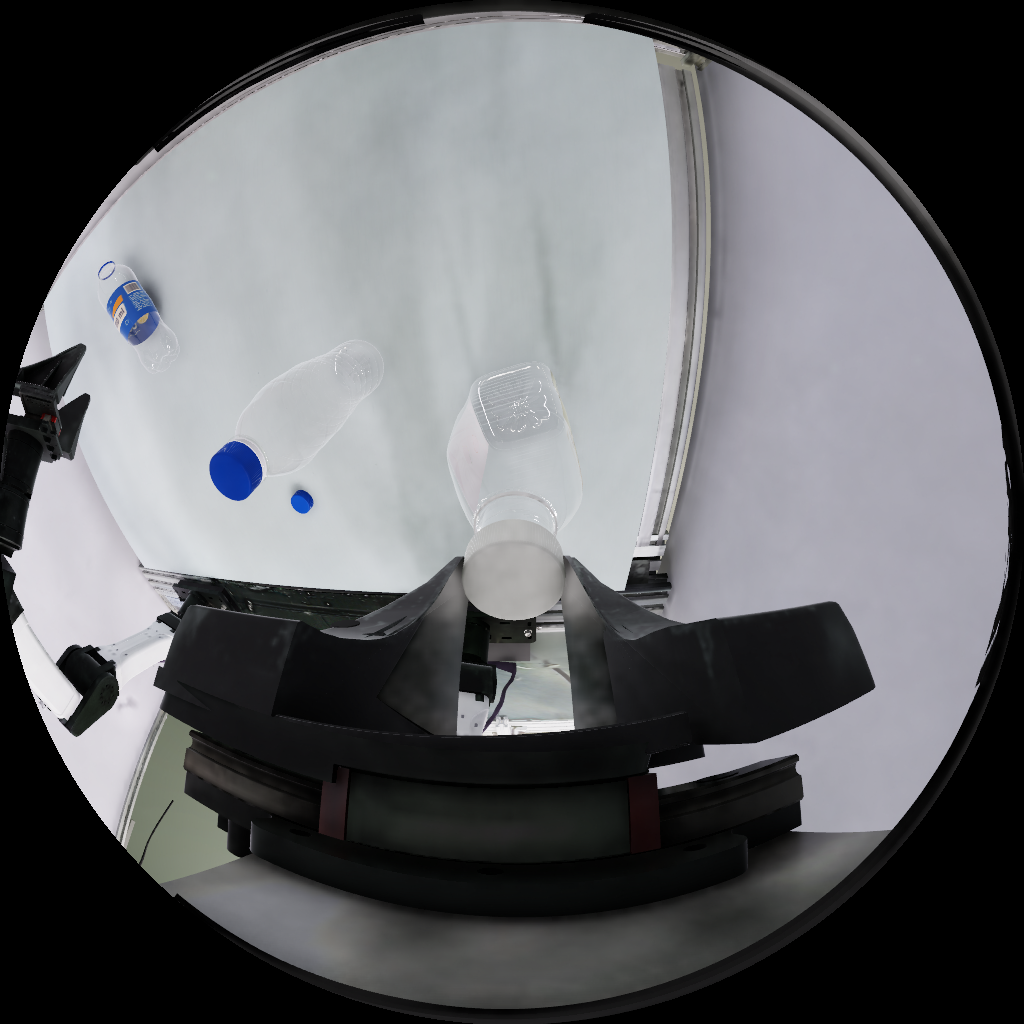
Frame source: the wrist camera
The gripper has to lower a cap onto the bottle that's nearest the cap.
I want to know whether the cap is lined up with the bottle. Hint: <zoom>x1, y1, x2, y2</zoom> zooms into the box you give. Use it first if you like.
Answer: <zoom>430, 490, 580, 640</zoom>
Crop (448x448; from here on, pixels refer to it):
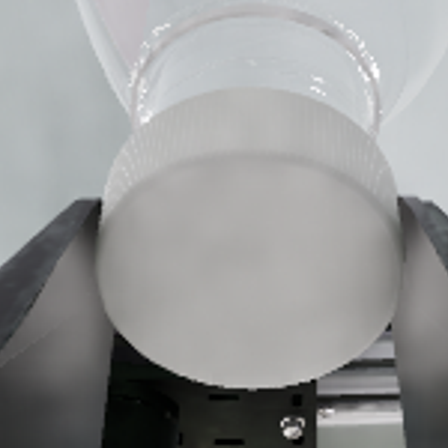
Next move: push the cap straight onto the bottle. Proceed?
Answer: Not yet. Swing the cap's tail end 7 degrees further from the camera, pivoting on its leading end. Shift the cap 5 mm further from the camera. Then push it straight on.
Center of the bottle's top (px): (253, 178)
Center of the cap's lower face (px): (251, 213)
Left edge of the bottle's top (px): (135, 175)
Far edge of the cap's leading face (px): (248, 322)
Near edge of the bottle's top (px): (256, 83)
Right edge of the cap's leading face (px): (397, 216)
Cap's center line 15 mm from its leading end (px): (249, 280)
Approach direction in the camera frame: [0.02, -0.58, 0.81]
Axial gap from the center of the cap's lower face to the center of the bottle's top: 13 mm
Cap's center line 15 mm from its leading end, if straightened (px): (249, 290)
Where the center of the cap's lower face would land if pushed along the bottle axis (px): (252, 156)
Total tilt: 7 degrees
